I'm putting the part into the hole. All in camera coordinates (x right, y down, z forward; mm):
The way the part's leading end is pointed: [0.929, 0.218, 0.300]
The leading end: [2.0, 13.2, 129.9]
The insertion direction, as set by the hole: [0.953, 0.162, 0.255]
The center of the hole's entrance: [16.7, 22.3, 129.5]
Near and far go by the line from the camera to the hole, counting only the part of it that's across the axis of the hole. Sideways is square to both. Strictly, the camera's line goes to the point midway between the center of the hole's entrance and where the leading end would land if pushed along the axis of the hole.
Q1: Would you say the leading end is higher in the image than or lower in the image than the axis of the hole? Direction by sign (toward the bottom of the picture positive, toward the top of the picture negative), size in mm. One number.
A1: -7

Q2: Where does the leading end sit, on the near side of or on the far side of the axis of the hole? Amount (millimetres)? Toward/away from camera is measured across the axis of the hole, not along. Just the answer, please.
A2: Far side, 4 mm

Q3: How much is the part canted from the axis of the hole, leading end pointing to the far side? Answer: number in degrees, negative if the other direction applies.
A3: 3

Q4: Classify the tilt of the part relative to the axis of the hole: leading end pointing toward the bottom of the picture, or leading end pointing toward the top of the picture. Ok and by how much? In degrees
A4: Down, 3°
